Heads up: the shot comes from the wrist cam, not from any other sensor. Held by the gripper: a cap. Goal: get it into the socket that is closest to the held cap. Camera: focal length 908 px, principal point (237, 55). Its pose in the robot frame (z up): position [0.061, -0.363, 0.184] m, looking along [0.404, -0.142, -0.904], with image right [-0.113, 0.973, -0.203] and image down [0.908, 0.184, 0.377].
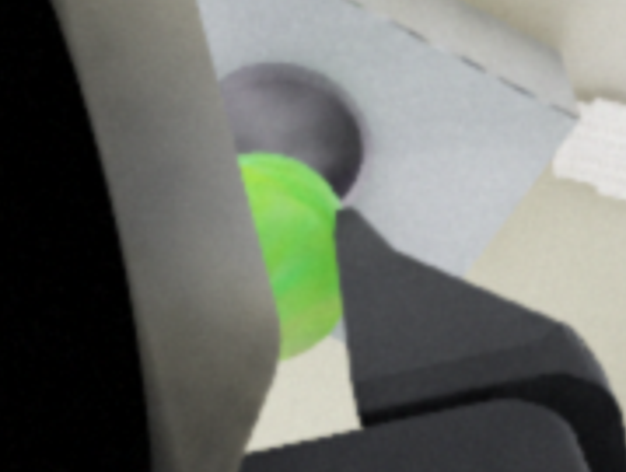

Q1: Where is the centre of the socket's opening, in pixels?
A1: (280, 147)
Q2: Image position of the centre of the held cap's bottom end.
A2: (261, 231)
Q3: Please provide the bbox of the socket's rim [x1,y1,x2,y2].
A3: [200, 72, 362, 218]
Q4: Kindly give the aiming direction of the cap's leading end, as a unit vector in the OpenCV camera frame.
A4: [0.07, -0.24, 0.97]
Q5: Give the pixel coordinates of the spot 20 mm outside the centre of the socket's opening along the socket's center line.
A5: (261, 202)
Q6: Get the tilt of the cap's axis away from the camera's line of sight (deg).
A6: 25.3°
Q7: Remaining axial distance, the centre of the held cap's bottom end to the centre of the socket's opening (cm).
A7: 1.70 cm
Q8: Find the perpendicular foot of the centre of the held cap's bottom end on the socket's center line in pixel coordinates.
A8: (264, 193)
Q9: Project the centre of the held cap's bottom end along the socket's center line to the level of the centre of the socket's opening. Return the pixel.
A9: (277, 182)
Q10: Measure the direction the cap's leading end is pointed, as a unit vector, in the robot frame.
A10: [0.16, -0.11, -0.98]
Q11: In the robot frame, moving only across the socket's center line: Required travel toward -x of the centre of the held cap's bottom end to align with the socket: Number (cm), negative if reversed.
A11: 0.78
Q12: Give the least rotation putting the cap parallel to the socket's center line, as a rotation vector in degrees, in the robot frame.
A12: [6, 9, 0]
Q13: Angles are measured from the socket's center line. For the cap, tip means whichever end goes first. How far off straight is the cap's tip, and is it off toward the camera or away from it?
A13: 10.1°, away from the camera
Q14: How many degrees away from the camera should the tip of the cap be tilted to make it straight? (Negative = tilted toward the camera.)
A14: -10.1°
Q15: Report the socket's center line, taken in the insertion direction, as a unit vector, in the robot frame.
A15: [0.00, 0.00, -1.00]
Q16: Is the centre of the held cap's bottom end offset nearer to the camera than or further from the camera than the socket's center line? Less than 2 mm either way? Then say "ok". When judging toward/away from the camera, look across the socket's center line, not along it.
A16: further
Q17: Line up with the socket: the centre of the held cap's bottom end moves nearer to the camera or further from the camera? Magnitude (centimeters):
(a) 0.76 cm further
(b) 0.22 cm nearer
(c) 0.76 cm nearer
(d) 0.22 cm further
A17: c
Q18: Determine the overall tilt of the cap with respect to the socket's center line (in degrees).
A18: 11.2°
